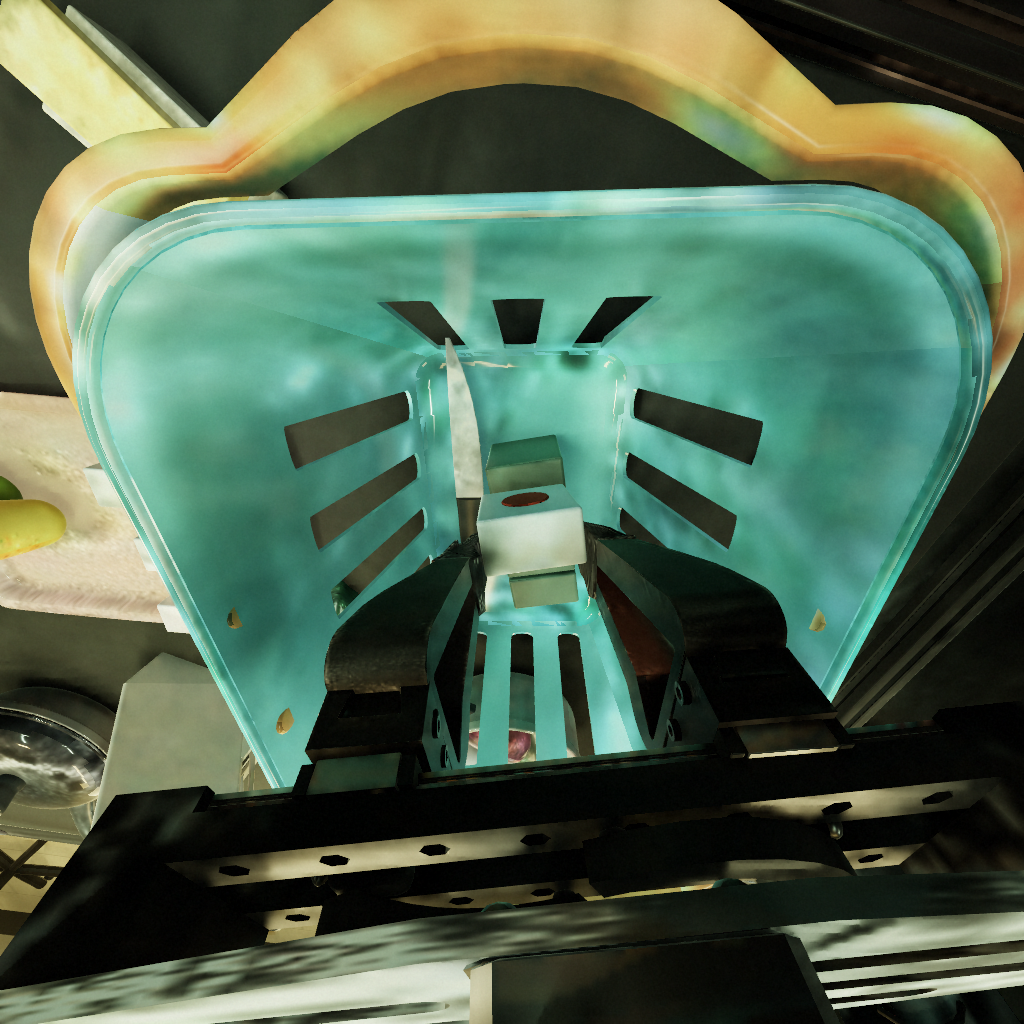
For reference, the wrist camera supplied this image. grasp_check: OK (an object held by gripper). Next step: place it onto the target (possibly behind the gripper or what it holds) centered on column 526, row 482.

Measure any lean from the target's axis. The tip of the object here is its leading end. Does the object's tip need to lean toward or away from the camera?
It needs to lean toward the camera.
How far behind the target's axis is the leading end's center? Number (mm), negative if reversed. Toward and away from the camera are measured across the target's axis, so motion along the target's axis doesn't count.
7
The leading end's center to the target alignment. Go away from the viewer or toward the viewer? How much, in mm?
toward, 7 mm
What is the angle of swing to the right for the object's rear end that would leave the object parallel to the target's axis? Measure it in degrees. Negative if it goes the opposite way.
-4
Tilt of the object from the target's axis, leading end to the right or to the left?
left
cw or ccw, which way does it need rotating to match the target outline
ccw
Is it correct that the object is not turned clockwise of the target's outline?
No
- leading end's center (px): (525, 511)
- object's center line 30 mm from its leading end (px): (530, 534)
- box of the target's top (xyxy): [484, 456, 567, 507]
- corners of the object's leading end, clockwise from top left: (481, 494), (563, 482), (567, 528), (488, 539)
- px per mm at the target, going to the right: 2.2
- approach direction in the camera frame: [0.03, -0.45, 0.89]
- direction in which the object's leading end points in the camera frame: [-0.03, -0.27, 0.96]
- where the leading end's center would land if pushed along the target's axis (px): (524, 495)
